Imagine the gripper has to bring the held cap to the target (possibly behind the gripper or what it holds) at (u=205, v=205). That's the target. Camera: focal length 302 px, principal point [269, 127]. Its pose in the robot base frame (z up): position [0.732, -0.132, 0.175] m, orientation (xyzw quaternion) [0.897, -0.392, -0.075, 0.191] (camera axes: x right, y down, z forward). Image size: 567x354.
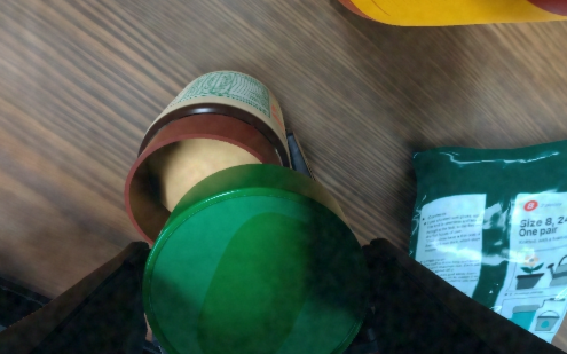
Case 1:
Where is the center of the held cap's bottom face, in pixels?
[257, 253]
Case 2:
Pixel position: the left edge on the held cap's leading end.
[162, 242]
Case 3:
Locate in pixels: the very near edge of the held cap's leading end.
[272, 164]
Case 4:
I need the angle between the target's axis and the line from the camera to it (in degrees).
39.4
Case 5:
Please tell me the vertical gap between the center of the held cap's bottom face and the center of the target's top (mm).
10.5
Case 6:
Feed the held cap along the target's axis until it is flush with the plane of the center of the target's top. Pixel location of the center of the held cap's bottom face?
[258, 232]
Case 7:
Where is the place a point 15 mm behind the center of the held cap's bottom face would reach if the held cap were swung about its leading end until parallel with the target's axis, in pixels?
[256, 291]
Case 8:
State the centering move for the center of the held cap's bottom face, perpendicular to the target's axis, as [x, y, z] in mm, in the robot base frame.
[-3.6, 22.9, 0.0]
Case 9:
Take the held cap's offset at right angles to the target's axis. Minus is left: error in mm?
21.0 mm
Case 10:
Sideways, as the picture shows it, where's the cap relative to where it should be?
Too far right
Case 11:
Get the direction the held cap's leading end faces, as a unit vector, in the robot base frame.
[-0.17, -0.14, -0.97]
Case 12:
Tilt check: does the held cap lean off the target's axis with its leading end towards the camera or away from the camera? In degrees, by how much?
13.0 degrees away
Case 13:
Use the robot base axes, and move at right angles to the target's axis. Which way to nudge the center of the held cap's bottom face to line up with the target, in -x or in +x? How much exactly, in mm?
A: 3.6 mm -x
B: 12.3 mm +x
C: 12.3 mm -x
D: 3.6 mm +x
A
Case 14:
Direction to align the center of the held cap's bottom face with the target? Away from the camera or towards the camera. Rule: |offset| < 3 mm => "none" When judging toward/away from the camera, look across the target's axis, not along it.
Towards
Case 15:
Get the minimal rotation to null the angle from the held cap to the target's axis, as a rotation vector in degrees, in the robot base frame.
[8, -10, 0]
